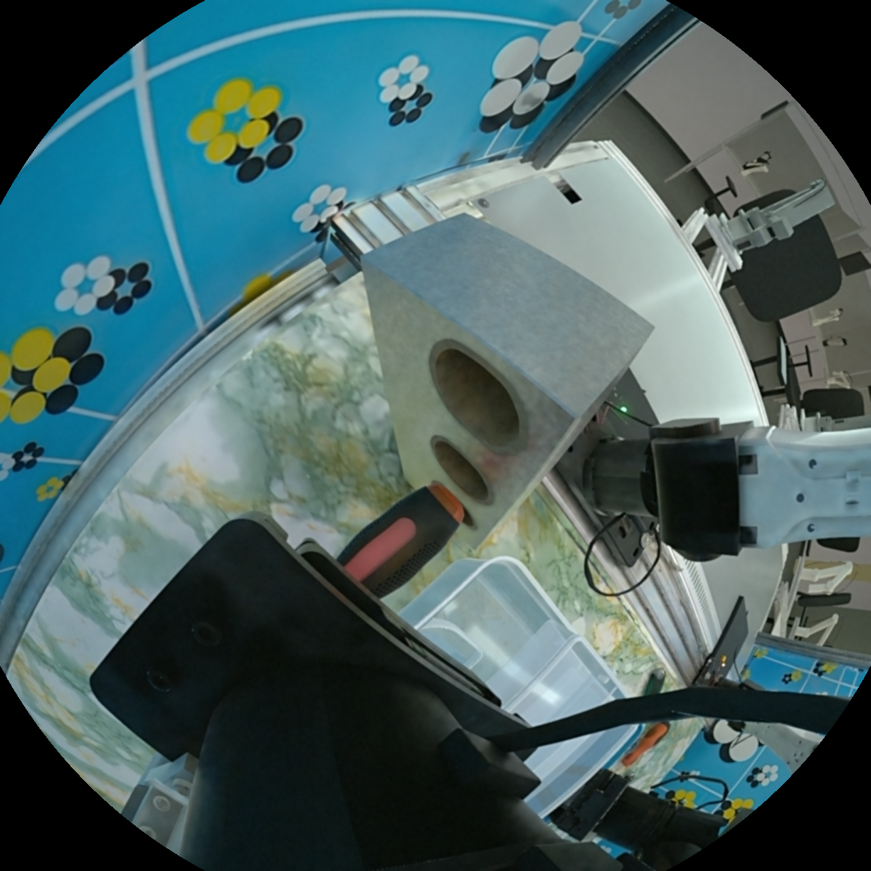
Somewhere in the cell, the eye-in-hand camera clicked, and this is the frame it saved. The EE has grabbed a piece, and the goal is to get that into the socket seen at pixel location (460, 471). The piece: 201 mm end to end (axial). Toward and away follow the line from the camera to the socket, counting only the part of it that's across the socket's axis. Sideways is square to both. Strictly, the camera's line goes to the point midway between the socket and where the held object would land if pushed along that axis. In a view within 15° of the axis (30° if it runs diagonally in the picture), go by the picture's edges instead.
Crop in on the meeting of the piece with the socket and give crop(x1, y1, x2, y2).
crop(320, 410, 530, 620)
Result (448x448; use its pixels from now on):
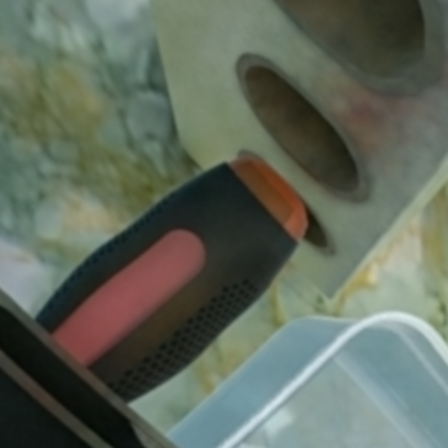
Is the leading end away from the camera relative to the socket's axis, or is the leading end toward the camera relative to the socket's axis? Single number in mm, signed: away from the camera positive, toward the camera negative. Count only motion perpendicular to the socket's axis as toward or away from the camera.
18.3
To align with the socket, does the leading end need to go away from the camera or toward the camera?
Toward
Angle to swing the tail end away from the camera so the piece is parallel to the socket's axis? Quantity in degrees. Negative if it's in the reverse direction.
-12
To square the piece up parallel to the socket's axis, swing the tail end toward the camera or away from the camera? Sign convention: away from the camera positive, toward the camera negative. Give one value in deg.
-12
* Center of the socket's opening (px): (300, 130)
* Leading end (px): (286, 181)
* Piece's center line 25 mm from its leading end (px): (194, 263)
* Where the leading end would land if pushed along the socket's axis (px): (298, 170)
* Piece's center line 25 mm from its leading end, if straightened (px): (193, 263)
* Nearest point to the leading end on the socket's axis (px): (286, 143)
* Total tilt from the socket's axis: 12°
